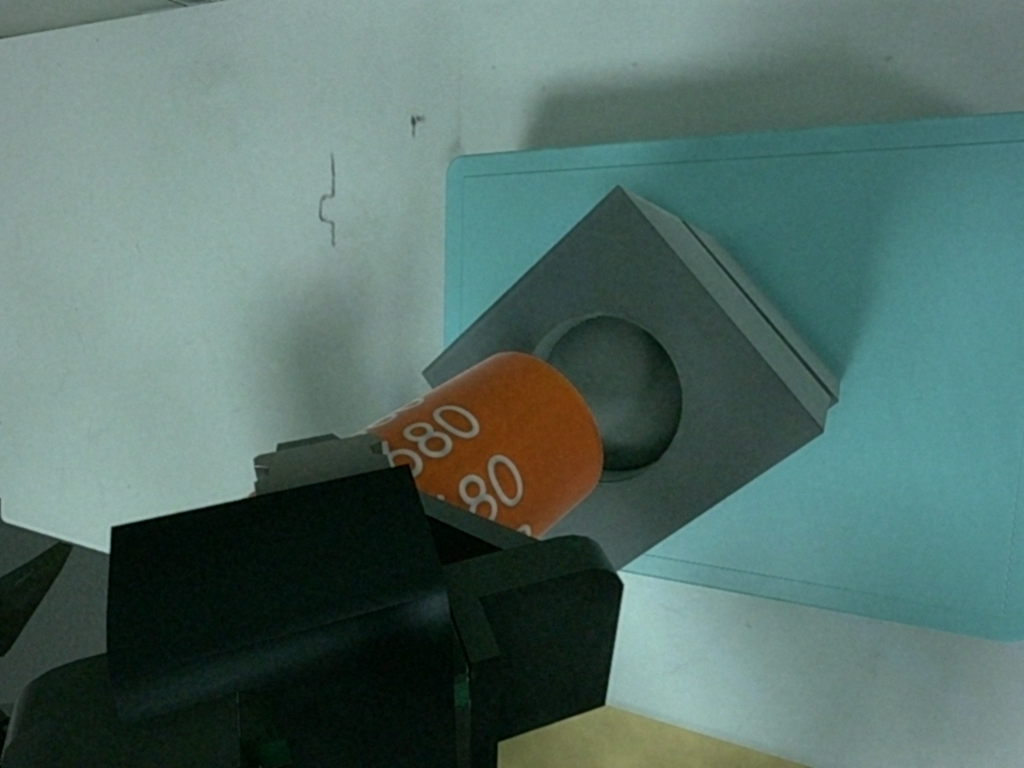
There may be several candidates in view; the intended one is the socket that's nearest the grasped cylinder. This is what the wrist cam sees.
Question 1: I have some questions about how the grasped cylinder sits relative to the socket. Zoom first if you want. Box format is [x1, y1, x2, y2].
[330, 230, 750, 650]
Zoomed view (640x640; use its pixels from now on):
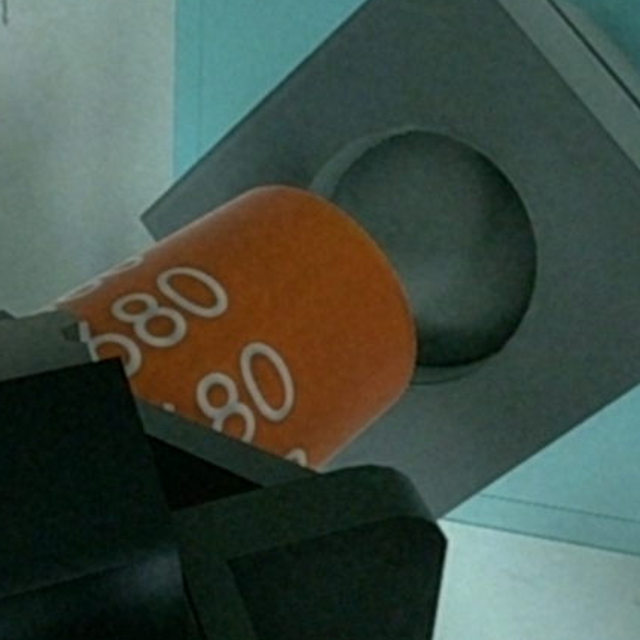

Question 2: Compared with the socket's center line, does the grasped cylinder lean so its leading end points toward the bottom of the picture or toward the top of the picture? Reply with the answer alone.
Up

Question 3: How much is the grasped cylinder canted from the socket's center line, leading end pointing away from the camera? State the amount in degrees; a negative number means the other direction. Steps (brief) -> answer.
If it were straight, the grasped cylinder would be seen about 25° from end-on
It's seen about 50° from end-on
Its tail end leans 50 - 25 = 25° further from the camera, so its leading end points nearer to the camera
So: -25

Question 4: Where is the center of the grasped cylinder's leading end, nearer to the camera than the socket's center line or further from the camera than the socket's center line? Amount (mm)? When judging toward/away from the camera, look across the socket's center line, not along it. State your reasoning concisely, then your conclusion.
Leading end at (311, 302), socket at (408, 257)
Gap along the axis ≈ 27.6 mm
Pushed straight in, it lands at (365, 282)
Its miss has a component of 49.2 px further from the camera
Scale that way ≈ 4.66 px/mm
Offset = 49.2 / 4.66 = 10.6 mm
So: 10.6 mm further
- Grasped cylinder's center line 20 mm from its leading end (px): (236, 355)
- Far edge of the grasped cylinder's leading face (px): (234, 318)
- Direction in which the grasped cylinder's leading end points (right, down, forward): [0.65, -0.40, 0.64]
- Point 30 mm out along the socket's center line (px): (353, 276)
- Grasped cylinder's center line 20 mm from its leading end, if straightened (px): (262, 320)
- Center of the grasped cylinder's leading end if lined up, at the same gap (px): (358, 274)
